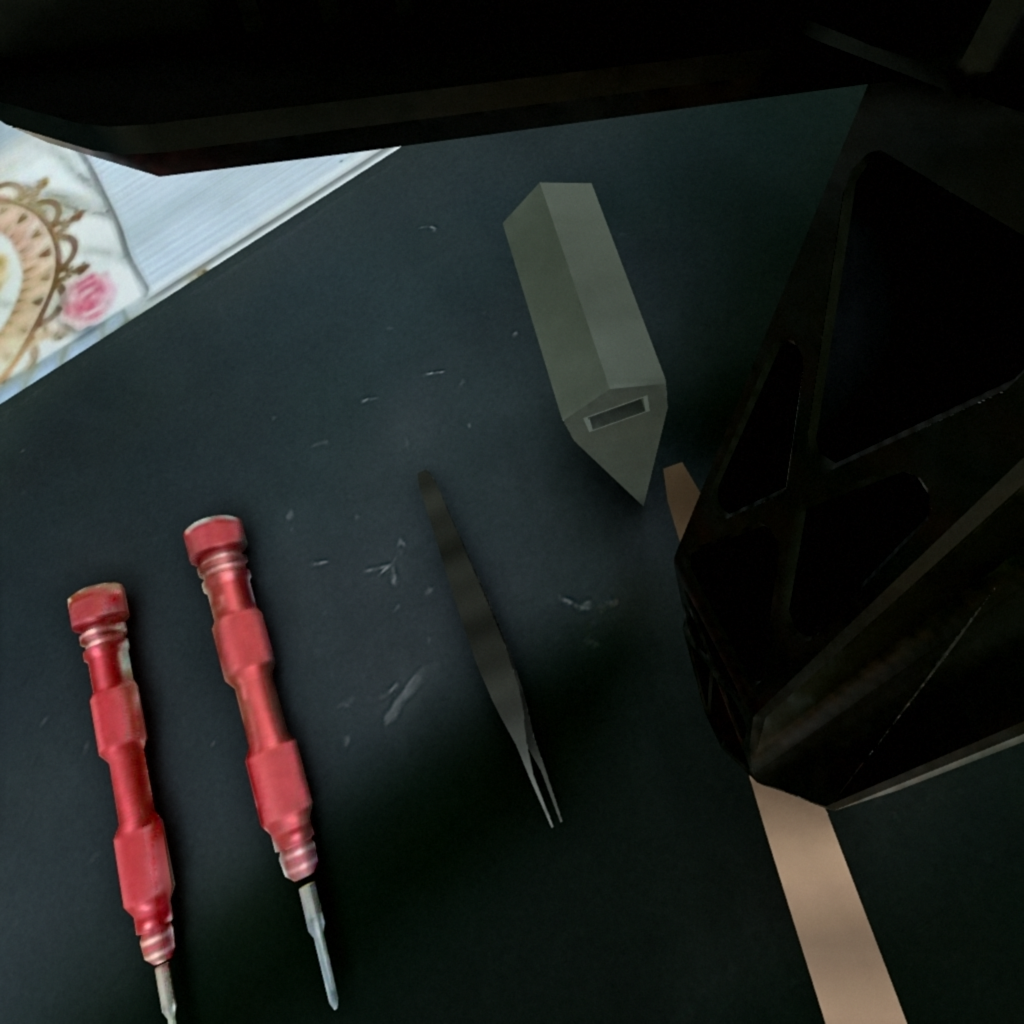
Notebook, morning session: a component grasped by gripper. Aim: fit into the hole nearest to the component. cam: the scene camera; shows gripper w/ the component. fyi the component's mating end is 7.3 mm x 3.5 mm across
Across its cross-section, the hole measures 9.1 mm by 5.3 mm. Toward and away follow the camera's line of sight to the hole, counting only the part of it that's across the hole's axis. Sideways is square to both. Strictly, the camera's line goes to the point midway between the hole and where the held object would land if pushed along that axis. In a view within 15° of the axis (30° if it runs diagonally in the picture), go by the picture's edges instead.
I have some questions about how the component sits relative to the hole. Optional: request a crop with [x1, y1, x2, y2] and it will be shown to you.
[570, 310, 800, 540]
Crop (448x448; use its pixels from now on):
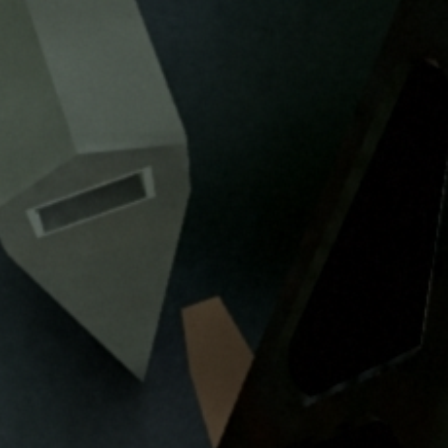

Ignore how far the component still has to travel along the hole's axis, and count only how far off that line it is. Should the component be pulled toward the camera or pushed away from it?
pulled

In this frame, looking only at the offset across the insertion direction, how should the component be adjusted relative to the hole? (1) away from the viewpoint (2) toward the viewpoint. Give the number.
2

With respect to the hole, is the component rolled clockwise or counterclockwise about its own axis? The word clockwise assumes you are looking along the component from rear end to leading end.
counterclockwise

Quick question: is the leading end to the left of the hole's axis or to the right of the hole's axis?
right

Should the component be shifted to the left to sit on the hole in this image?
Yes
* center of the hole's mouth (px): (91, 203)
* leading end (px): (201, 306)
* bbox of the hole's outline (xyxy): [34, 170, 147, 233]
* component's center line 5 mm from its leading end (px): (220, 359)
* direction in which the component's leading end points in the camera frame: [-0.23, -0.93, 0.30]
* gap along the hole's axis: 9.2 mm
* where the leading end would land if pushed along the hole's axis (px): (168, 214)
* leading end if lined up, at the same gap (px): (125, 301)
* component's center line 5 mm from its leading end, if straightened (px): (220, 358)
